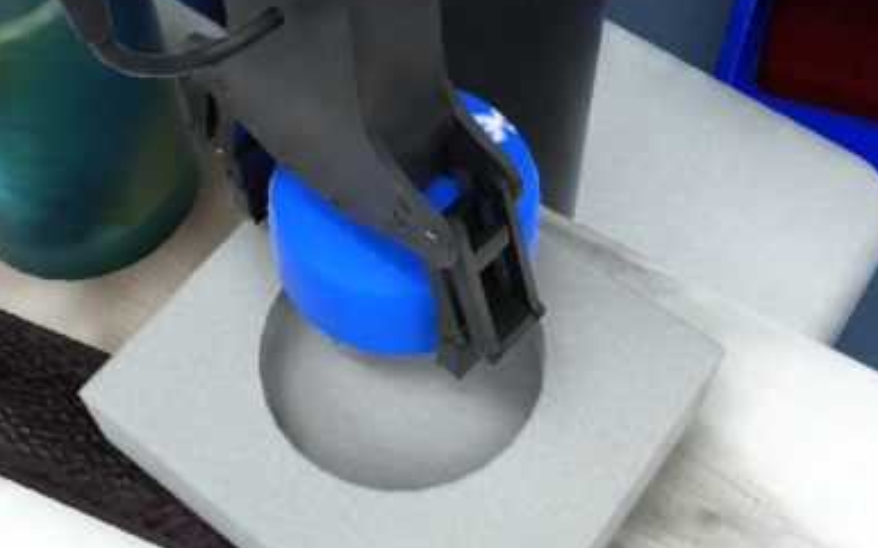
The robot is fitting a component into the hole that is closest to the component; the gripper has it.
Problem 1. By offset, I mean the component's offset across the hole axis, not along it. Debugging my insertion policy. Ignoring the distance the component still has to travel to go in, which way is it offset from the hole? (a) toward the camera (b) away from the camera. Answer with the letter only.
b
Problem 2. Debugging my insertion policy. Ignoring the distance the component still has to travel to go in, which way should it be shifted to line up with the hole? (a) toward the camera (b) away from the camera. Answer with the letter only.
a
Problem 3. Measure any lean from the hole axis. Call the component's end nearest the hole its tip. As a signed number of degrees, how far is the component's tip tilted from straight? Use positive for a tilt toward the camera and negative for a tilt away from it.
+4°
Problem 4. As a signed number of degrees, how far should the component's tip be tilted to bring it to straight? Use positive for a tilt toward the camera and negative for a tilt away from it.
-4°
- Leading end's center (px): (404, 239)
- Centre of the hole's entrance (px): (402, 350)
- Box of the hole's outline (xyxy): [259, 226, 545, 491]
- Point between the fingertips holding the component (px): (365, 275)
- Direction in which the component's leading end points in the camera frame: [0.02, 0.63, 0.78]
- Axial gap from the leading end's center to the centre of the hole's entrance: 3.6 mm
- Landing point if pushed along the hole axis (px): (404, 245)
